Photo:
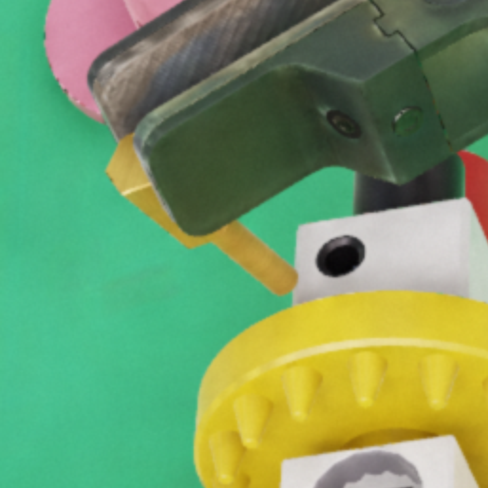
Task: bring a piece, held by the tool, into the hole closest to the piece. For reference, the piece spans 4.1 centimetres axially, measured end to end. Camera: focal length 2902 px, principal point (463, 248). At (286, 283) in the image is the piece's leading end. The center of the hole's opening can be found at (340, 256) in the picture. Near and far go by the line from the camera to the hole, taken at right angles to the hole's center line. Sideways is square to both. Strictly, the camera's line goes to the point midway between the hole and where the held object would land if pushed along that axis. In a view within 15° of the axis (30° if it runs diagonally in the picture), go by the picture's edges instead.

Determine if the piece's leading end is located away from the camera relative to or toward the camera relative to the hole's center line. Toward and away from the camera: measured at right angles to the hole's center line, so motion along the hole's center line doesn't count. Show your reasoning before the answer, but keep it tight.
Leading end at (286, 283), hole at (340, 256)
Gap along the axis ≈ 1.0 mm
Pushed straight in, it lands at (288, 287)
Its miss has a component of 4.1 px toward the camera
Scale that way ≈ 4.84 px/mm
Offset = 4.1 / 4.84 = 0.8 mm
So: toward

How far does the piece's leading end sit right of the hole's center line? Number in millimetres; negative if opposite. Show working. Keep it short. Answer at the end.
Leading end at (286, 283), hole at (340, 256)
Gap along the axis ≈ 1.0 mm
Pushed straight in, it lands at (288, 287)
Its miss has a component of 60.0 px left
Scale that way ≈ 6.55 px/mm
Offset = 60.0 / 6.55 = 9.2 mm
So: -9.2

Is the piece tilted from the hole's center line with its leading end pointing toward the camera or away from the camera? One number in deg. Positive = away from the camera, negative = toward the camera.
3

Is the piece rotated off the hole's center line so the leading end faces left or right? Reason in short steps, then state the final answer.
Leading end at (286, 283)
30 mm back along its center line: (179, 194)
If it were straight, that would be at (222, 159)
The difference has a component of 53.2 px left
At about 6.93 px/mm, that's 53.2 / 6.93 = 7.7 mm
Its top leans asin(7.7 / 30) = 15° that way, so its leading end points right
So: right
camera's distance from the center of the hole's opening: 44.5 cm
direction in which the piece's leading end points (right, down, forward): [0.47, 0.44, 0.77]
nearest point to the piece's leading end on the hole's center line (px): (338, 252)
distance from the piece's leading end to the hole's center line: 9.2 mm
